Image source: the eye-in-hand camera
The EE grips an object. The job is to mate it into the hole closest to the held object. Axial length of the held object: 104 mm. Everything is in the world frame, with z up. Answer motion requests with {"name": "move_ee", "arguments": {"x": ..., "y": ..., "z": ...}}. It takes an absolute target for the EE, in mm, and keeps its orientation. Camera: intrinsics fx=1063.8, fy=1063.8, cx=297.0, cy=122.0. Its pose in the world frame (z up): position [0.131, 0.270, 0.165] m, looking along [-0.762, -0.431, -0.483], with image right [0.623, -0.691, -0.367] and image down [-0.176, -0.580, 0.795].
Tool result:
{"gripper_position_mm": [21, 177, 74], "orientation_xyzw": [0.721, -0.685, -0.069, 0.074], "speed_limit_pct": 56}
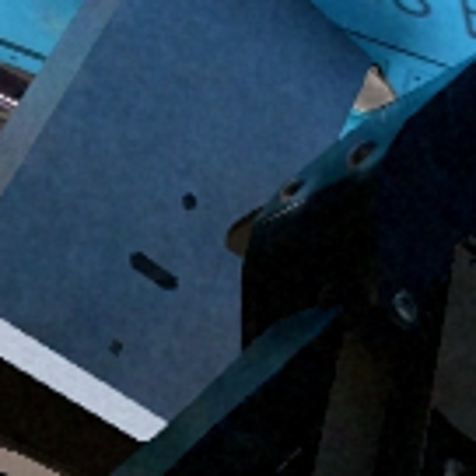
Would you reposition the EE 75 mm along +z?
{"name": "move_ee", "arguments": {"x": 21, "y": 177, "z": 149}}
